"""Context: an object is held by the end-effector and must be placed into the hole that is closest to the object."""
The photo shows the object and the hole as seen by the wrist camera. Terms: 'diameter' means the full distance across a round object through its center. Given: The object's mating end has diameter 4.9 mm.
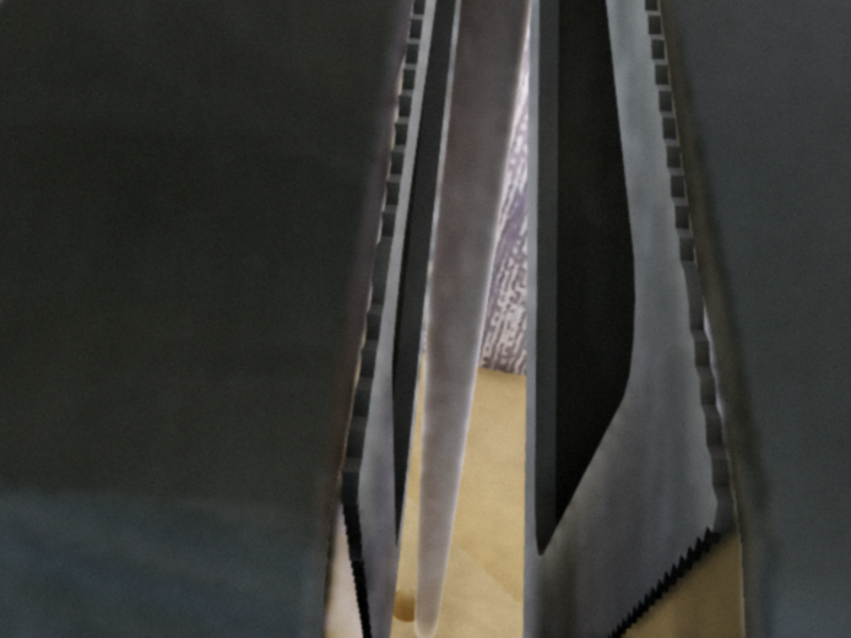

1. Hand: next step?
Tilt the object's back end 11.7 deg away from the viewer, pivoting on its leading end. Move the object 3.4 mm to the left and 9.0 mm away from the viewer. Then push it straight in.
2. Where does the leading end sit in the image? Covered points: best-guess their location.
(425, 630)
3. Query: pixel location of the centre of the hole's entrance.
(407, 604)
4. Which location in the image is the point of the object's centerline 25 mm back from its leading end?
(430, 576)
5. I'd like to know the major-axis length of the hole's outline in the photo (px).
38
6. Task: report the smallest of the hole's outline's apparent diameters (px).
34
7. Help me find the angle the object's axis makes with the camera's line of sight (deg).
18.6
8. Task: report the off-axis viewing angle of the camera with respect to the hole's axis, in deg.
31.1
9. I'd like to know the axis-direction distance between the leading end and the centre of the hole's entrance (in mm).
7.6
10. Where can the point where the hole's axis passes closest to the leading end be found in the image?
(409, 581)
